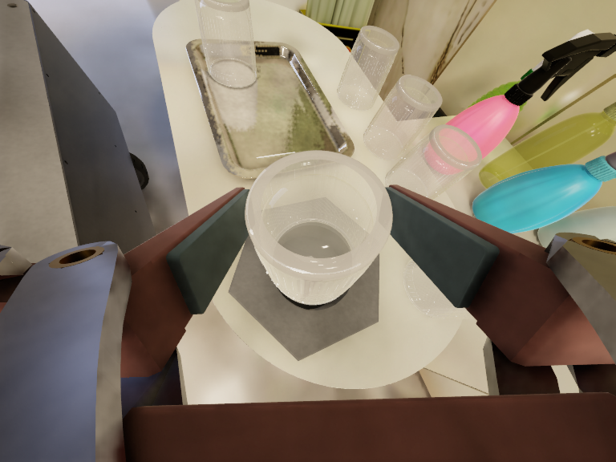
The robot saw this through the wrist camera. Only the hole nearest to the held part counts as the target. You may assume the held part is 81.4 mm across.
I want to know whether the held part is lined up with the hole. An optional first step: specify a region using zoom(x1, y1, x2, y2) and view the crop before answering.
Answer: zoom(190, 110, 420, 340)
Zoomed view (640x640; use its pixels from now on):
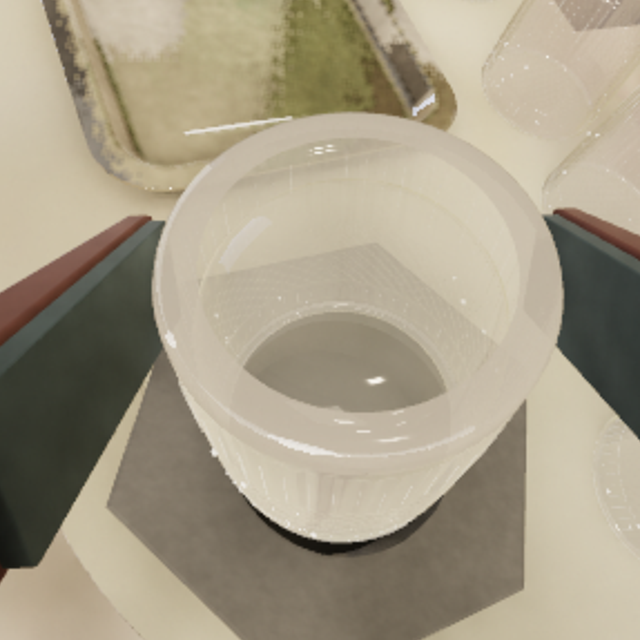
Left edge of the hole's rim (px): (225, 423)
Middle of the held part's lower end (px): (340, 411)
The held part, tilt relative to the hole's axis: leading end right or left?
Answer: Right
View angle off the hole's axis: 18°
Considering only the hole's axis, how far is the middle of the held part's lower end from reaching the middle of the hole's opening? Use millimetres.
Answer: Can't tell exactly at this size: roughly 0 to 18 mm. A closer look would help.
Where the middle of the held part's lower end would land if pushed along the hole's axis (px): (334, 417)
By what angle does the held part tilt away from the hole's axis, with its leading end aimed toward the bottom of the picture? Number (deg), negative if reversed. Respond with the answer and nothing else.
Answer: 2
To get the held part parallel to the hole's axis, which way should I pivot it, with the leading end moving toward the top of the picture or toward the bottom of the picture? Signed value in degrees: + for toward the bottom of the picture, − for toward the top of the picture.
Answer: -2
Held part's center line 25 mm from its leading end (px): (343, 387)
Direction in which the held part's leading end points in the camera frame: [-0.01, 0.41, 0.91]
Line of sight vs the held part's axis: 16°
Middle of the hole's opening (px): (345, 428)
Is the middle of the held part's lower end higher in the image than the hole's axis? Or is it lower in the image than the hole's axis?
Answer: Higher
